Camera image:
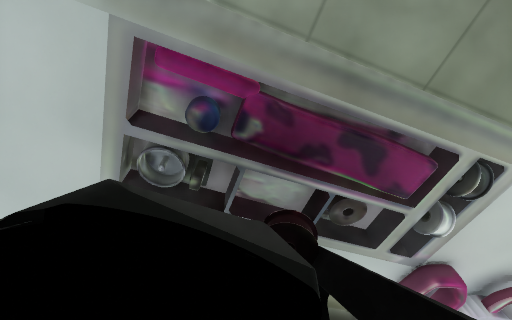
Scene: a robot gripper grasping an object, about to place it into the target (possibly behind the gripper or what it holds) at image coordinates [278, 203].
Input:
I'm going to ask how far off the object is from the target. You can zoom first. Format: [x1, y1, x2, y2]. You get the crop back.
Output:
[120, 50, 380, 310]
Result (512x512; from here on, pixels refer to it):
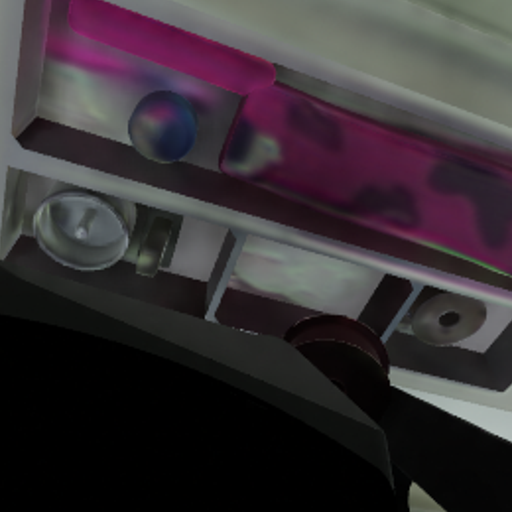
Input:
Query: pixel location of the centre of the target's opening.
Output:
[312, 302]
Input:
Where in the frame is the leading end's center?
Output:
[331, 362]
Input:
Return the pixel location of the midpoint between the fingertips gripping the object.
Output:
[318, 394]
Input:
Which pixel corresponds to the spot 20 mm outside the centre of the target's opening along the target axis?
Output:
[322, 366]
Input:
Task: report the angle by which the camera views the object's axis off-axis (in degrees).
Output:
37°
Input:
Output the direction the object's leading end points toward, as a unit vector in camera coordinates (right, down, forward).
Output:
[0.17, -0.35, 0.92]
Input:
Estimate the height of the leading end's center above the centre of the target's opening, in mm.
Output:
31 mm
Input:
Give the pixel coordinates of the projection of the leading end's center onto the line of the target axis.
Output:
[329, 408]
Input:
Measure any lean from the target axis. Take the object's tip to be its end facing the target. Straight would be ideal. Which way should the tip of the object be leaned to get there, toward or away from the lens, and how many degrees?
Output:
Toward the lens, 14°
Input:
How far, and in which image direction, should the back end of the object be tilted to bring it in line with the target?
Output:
9° to the right
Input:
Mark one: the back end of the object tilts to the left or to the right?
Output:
left
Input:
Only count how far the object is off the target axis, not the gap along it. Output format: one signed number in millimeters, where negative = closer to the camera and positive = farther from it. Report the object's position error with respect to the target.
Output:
-13
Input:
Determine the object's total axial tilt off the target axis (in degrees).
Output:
17°
